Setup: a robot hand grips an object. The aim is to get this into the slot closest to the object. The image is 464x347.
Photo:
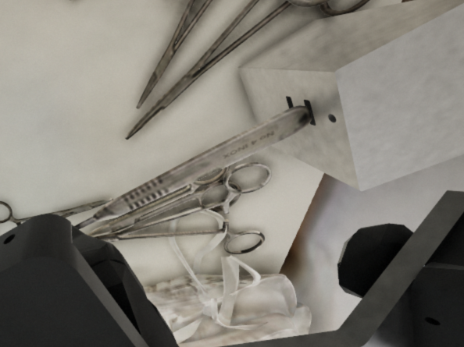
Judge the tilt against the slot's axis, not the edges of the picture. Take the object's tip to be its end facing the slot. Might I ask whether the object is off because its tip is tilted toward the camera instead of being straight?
No
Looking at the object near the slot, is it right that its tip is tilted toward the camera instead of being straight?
No
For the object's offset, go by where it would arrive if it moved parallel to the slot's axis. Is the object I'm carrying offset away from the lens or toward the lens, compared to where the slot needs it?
It's offset toward the lens.
